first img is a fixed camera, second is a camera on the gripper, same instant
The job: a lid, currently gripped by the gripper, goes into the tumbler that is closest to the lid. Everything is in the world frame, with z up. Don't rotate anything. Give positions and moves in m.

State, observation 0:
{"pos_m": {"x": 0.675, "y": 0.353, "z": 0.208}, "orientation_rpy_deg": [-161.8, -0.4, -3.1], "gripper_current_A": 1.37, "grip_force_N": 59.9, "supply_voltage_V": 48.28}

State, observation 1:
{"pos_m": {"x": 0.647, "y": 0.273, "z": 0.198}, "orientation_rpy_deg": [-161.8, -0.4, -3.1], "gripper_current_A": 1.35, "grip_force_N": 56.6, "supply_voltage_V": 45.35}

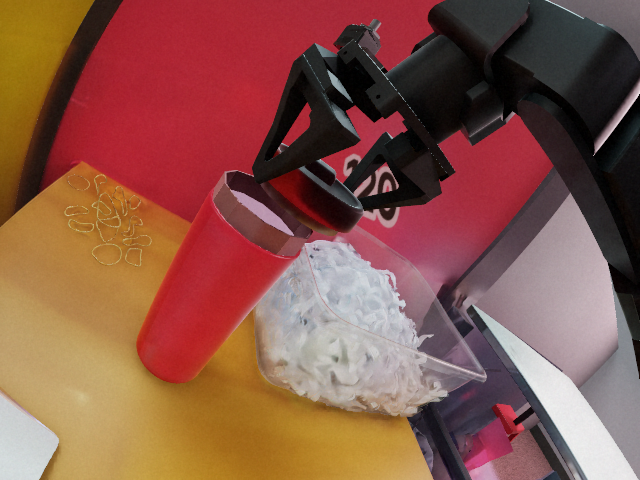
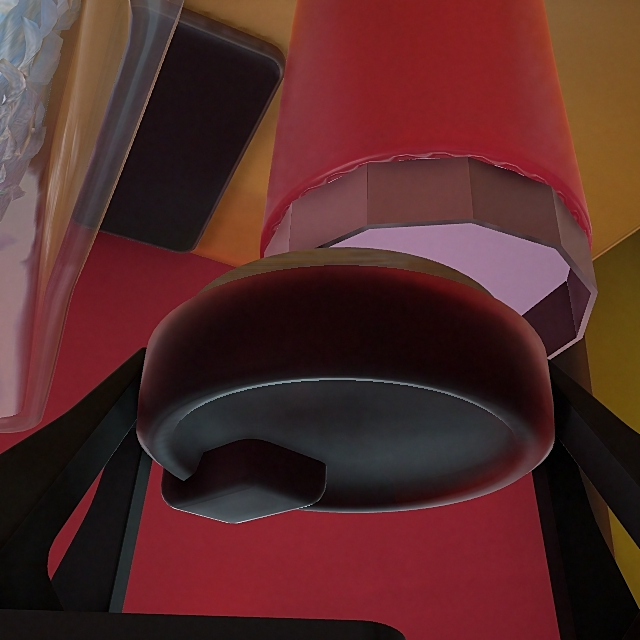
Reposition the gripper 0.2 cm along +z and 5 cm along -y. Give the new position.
{"x": 0.647, "y": 0.223, "z": 0.200}

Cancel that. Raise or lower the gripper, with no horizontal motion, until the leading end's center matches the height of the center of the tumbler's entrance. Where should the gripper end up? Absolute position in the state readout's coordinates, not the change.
{"x": 0.647, "y": 0.273, "z": 0.188}
